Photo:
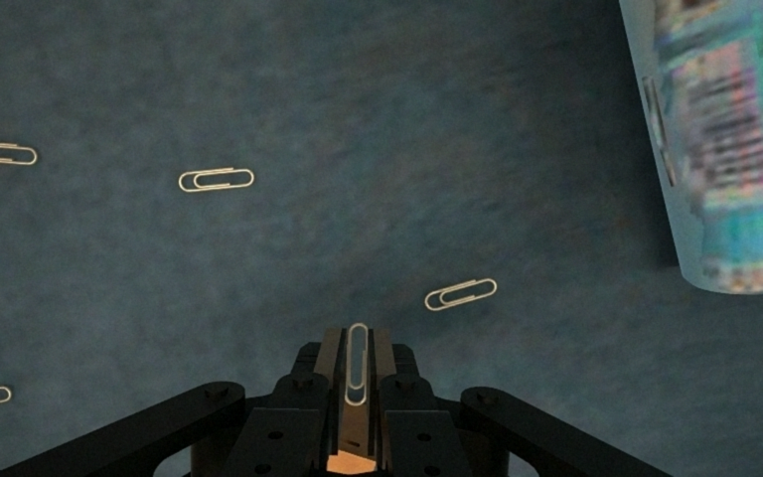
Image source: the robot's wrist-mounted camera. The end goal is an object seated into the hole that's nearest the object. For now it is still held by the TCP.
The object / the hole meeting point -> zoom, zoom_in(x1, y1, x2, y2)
zoom_in(270, 277, 470, 477)
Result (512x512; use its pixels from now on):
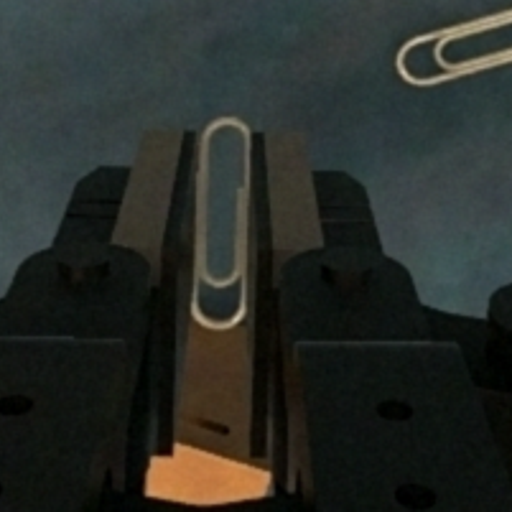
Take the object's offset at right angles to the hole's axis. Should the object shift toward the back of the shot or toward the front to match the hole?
Toward the back
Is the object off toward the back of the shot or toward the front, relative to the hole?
Toward the front
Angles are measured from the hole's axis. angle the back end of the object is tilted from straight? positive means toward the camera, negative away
+3°
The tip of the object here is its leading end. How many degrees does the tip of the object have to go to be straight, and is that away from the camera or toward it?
3°, toward the camera
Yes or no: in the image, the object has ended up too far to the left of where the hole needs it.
Yes
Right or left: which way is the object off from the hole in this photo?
It's off to the left.
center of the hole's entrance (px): (198, 421)
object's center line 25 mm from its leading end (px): (223, 145)
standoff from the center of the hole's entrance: 16 mm
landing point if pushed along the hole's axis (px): (181, 439)
